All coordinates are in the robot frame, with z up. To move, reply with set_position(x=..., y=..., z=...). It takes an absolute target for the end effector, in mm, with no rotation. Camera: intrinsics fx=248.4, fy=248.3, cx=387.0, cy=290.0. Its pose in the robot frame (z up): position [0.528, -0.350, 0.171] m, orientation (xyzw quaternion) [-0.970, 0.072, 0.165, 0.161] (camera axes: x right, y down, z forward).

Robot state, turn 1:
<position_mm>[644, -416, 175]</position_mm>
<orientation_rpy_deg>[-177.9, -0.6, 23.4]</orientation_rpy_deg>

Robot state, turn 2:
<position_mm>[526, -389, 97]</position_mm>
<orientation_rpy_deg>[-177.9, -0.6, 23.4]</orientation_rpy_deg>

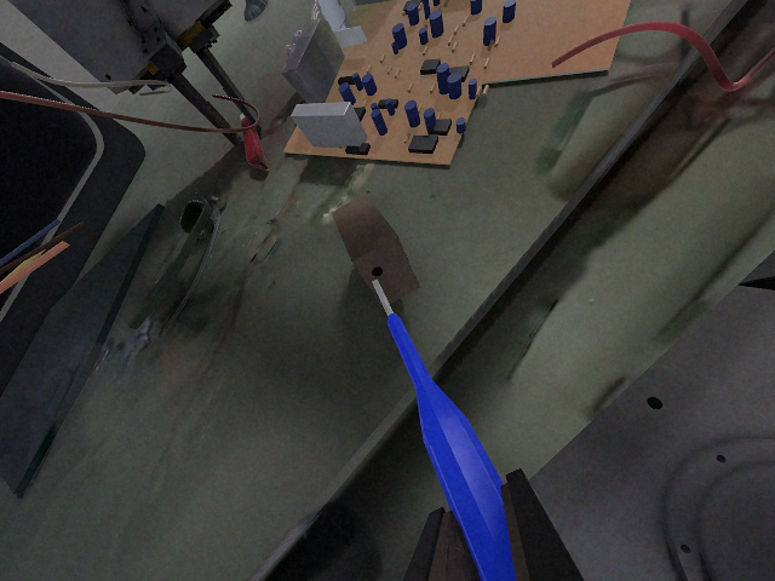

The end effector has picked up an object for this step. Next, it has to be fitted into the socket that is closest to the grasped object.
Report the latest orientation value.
[-177.9, -0.6, 23.4]
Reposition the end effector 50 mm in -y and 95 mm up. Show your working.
Now at [526, -389, 97]
Move by [0, -50, 95]
x: 526 + 0 = 526
y: -389 - 50 = -439
z: 97 + 95 = 192
=> set_position(x=526, y=-439, z=192)
